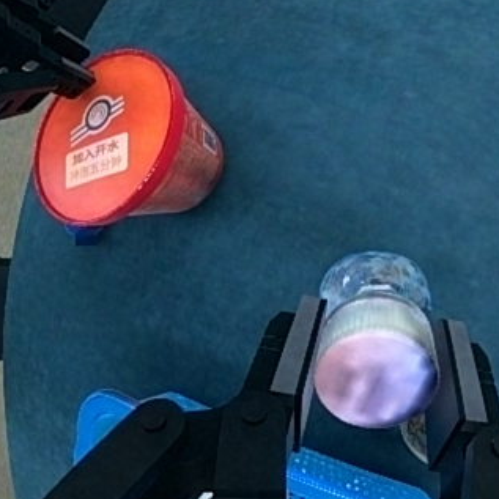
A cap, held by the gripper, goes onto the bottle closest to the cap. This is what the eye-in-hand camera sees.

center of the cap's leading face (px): x=376, y=342
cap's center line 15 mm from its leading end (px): x=376, y=373

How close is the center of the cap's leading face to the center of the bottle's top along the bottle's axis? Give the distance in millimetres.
Unclear when looking along the axis: about 24 to 39 mm. A side view would settle it.
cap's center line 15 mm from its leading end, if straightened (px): x=379, y=356
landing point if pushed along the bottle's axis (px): x=372, y=322

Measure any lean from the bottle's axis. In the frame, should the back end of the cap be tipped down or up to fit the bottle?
up

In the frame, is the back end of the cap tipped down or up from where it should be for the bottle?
down
